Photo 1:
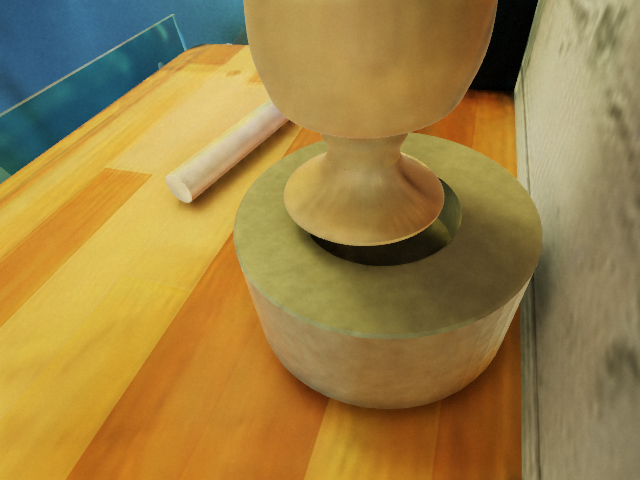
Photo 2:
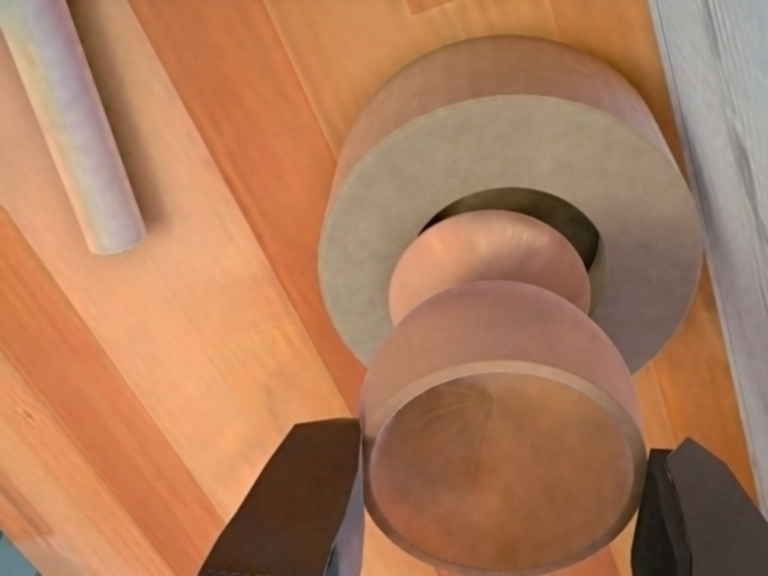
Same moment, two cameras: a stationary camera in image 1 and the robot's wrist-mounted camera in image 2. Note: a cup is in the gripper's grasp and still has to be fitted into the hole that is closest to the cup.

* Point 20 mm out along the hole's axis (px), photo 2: (511, 331)
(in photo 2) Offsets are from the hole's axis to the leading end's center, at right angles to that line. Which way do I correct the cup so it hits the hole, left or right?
right
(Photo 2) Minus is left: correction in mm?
4 mm
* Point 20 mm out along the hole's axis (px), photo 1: (381, 144)
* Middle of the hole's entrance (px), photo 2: (506, 276)
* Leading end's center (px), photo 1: (362, 197)
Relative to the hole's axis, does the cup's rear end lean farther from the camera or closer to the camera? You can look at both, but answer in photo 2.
Closer
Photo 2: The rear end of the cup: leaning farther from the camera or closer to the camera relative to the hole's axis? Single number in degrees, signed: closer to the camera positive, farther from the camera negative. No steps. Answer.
+4
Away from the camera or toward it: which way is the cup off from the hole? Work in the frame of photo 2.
away
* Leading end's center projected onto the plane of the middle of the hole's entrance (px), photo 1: (362, 207)
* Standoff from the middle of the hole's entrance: 4 mm
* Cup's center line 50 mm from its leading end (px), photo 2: (497, 447)
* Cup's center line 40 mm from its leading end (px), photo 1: (366, 40)
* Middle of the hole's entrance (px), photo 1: (379, 206)
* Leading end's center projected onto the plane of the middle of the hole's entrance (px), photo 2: (487, 286)
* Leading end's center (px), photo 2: (488, 296)
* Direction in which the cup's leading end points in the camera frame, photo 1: [0.05, 0.74, 0.67]
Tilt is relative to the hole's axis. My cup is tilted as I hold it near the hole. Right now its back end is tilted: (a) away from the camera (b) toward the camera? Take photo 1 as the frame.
a
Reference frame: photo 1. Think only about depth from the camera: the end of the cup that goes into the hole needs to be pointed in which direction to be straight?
Away from the camera
